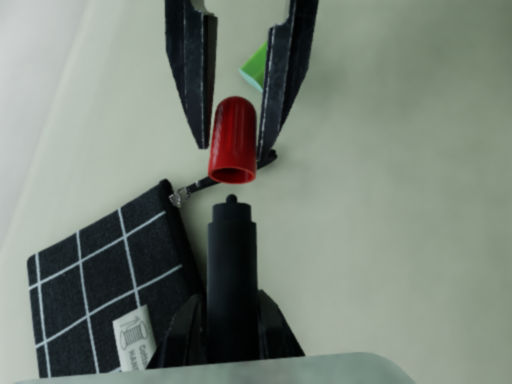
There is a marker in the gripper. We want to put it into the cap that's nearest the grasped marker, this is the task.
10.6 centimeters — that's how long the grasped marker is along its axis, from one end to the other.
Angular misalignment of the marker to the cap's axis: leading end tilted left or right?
left

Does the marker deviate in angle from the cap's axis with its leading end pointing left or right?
left

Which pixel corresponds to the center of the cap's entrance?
(231, 175)

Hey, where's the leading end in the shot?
(231, 194)

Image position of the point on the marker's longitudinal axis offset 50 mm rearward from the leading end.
(233, 329)

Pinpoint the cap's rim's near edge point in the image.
(232, 167)

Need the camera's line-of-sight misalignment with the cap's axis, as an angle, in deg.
69 deg

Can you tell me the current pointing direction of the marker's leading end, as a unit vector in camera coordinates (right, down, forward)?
[-0.03, -0.96, 0.27]

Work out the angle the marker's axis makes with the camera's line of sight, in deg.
75 deg

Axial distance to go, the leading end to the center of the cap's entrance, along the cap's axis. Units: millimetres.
7.7 mm

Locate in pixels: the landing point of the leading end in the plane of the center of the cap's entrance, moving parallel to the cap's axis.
(232, 176)

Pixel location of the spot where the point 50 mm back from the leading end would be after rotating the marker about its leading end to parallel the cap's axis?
(222, 329)

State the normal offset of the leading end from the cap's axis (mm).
0.3 mm
